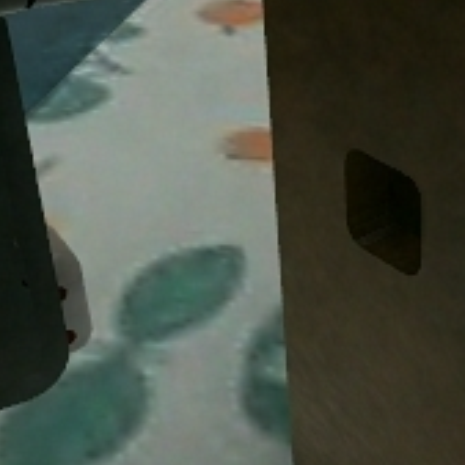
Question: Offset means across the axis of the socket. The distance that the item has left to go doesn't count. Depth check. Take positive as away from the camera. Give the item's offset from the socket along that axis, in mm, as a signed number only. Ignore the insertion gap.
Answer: +4.3

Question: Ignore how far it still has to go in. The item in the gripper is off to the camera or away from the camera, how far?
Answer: Away from the camera, 4.3 mm.

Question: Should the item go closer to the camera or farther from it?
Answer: Closer

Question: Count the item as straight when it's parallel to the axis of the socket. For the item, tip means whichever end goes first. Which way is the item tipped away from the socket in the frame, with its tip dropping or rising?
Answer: dropping

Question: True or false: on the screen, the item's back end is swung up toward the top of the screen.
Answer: True

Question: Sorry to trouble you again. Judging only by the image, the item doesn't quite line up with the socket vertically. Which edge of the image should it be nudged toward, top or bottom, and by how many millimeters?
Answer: Bottom, 6.9 mm

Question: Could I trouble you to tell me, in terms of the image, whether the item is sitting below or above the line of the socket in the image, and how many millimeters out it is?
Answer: Above, 6.9 mm

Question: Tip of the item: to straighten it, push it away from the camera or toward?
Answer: Away

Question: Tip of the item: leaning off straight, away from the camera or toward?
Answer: Toward

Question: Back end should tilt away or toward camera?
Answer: toward
